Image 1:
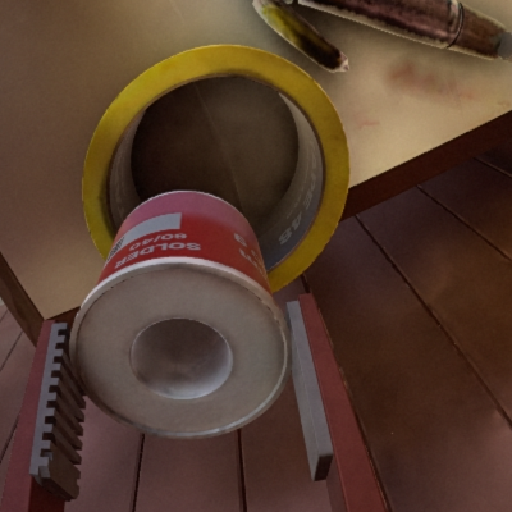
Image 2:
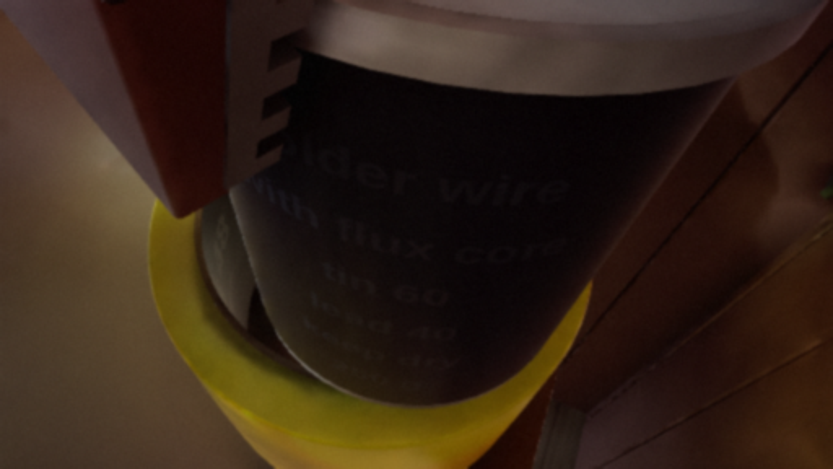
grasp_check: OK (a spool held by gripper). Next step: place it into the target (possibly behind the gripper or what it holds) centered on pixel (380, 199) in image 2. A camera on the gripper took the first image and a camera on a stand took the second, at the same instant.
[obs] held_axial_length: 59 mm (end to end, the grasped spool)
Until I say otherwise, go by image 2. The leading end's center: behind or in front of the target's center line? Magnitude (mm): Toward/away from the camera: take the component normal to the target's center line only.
23 mm in front
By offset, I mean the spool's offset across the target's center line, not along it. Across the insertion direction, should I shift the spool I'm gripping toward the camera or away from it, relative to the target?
I should shift it away from the camera.
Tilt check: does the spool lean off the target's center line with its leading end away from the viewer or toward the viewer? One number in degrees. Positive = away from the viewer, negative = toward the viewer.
-0.7
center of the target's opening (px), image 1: (216, 190)
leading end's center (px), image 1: (186, 260)
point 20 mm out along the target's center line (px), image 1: (217, 208)
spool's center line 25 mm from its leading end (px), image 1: (184, 295)
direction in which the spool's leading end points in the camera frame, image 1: [-0.04, -0.29, 0.96]
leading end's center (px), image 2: (412, 260)
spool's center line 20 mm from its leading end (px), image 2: (425, 181)
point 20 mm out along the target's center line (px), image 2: (383, 131)
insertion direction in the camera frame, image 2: [-0.08, 0.60, 0.80]
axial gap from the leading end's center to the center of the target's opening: 12 mm
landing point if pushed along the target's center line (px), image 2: (408, 294)
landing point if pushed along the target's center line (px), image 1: (187, 246)
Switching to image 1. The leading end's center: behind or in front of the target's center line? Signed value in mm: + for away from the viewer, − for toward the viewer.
23
